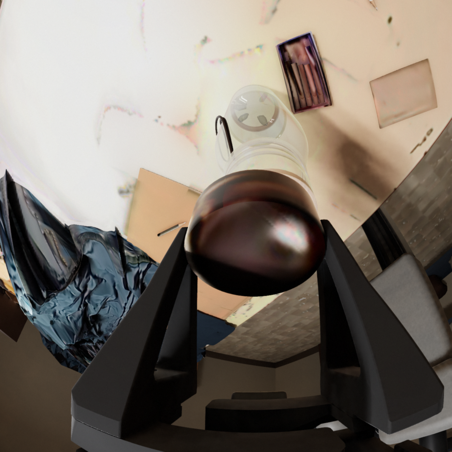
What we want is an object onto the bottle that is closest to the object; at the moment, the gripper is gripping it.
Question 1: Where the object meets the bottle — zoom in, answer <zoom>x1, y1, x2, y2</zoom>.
<zoom>110, 70, 360, 320</zoom>
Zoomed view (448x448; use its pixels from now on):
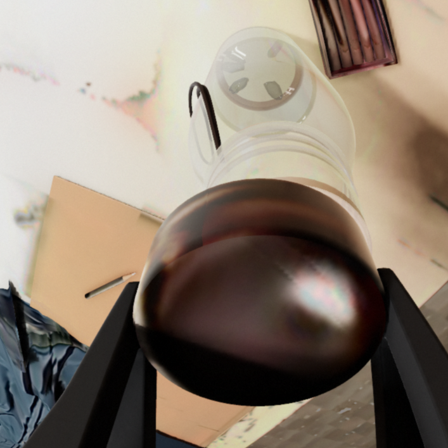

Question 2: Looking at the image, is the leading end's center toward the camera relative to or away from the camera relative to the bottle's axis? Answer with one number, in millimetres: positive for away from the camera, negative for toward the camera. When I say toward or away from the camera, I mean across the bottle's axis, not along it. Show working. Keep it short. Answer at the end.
Leading end at (258, 277), bottle at (287, 263)
Gap along the axis ≈ 9.7 mm
Pushed straight on, it lands at (258, 253)
Its miss has a component of 12.2 px toward the camera
Scale that way ≈ 3.01 px/mm
Offset = 12.2 / 3.01 = 4.1 mm
=> -4.1

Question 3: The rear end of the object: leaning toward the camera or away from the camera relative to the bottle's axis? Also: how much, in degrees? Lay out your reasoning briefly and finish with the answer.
If it were straight, the object would be seen about 40° from end-on
It's seen about 40° from end-on
Its rear end leans 40 - 40 = 0°
=> 0°

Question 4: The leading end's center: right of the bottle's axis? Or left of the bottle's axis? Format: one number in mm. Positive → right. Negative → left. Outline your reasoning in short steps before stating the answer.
Leading end at (258, 277), bottle at (287, 263)
Gap along the axis ≈ 9.7 mm
Pushed straight on, it lands at (258, 253)
Its miss has a component of 28.3 px left
Scale that way ≈ 3.8 px/mm
Offset = 28.3 / 3.8 = 7.4 mm
=> -7.4

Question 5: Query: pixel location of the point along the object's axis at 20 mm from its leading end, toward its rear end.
(261, 340)

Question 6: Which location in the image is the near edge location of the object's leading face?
(248, 176)

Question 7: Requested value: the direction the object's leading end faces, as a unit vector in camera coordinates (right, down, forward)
[0.07, -0.65, 0.75]

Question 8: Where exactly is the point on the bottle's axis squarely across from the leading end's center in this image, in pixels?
(290, 287)

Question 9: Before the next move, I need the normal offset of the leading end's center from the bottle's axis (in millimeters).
8.5 mm
